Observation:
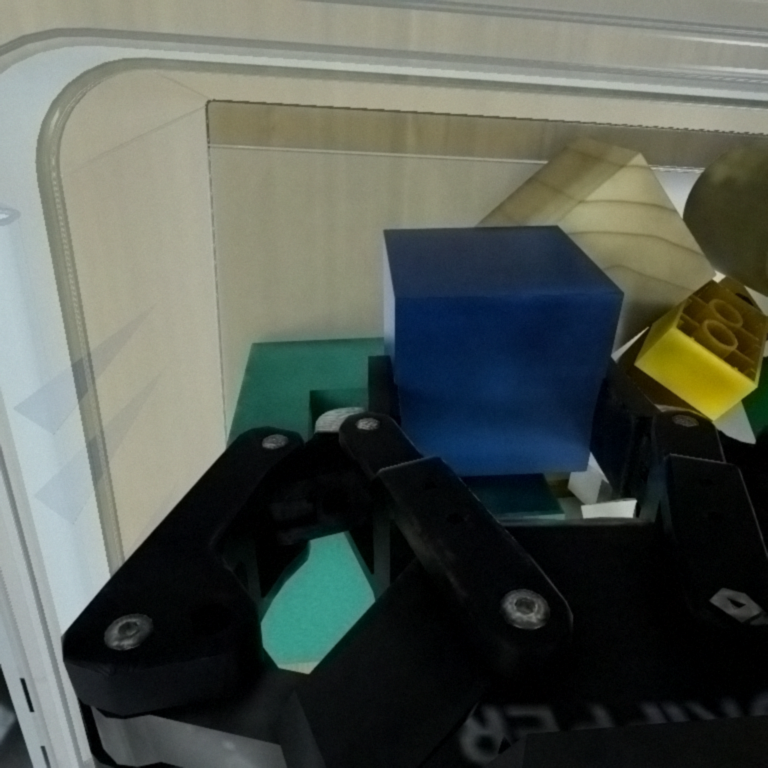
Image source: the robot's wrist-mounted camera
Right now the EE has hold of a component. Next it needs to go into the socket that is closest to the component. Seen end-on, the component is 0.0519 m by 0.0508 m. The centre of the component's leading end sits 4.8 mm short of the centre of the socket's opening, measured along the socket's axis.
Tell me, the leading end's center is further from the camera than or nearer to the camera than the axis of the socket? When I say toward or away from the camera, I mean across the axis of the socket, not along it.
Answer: nearer

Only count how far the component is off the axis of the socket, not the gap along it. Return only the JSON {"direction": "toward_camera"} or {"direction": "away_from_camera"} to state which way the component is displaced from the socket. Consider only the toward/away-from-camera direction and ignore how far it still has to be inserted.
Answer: {"direction": "toward_camera"}

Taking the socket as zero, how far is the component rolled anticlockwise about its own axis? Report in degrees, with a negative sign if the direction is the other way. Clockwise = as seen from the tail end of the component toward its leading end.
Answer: -2

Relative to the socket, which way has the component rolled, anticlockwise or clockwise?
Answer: clockwise

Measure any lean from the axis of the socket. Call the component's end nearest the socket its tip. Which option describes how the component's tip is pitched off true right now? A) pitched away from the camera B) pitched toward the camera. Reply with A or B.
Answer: A

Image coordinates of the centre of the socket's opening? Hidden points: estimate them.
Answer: [392, 424]

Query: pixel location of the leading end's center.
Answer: [474, 421]

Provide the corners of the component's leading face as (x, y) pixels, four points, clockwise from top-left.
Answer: [384, 381], [536, 375], [586, 472], [394, 480]

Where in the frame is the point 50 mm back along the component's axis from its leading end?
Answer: [487, 264]

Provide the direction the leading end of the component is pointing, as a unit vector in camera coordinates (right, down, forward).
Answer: [0.01, 0.85, 0.52]

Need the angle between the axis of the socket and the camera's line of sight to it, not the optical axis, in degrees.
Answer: 59°

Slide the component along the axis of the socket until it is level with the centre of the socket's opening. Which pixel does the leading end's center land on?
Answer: [473, 435]
